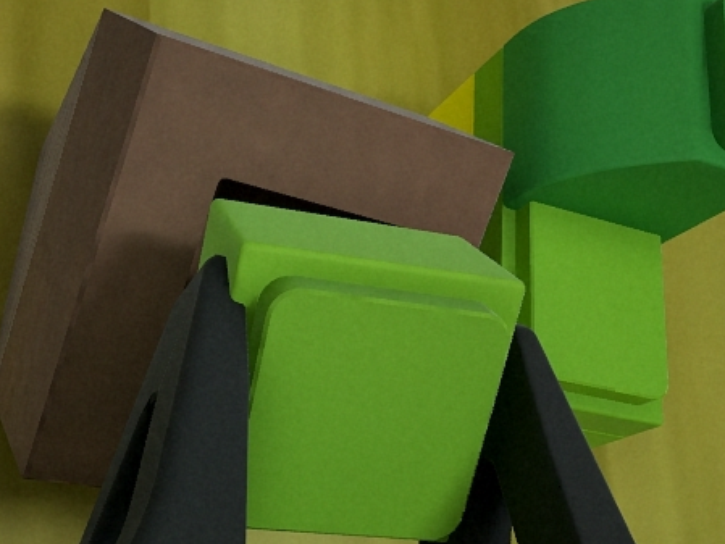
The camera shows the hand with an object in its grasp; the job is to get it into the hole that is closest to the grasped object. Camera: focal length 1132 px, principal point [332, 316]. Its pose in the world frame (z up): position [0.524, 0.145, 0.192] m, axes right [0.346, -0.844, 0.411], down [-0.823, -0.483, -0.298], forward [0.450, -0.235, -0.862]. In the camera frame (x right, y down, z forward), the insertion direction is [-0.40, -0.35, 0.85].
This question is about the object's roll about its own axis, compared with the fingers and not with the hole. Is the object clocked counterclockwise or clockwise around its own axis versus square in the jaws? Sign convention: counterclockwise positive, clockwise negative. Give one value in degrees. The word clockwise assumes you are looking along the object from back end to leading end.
6.0

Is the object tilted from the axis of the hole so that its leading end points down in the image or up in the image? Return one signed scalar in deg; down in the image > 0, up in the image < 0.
2.4

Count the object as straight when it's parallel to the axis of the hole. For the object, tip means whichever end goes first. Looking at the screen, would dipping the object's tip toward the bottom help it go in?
No

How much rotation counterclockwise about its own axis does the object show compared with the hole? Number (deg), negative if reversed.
7.5

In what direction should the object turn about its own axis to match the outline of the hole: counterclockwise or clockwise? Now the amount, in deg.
clockwise, 7.5°

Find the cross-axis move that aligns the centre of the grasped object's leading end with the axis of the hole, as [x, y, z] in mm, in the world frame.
[0.2, -7.3, -2.7]

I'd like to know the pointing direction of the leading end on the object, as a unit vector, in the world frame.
[0.59, 0.16, -0.79]

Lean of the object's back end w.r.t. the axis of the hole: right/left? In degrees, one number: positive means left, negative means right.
8.9

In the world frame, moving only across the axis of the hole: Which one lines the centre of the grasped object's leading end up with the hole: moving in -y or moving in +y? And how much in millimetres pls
-y, 7.3 mm

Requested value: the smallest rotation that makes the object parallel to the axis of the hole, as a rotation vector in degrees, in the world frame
[7, 3, 6]

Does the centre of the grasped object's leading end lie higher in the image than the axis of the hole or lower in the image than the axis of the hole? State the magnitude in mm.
higher, 5.4 mm

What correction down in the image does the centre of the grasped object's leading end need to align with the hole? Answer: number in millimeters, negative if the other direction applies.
5.4
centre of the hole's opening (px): [287, 312]
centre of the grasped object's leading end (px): [314, 342]
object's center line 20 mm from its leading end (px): [360, 408]
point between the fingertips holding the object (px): [354, 312]
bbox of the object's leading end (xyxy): [163, 196, 464, 470]
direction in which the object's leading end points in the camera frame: [-0.26, -0.33, 0.91]
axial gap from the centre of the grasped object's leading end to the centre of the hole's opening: 23.1 mm
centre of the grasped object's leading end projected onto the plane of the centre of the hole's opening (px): [250, 282]
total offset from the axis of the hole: 7.8 mm
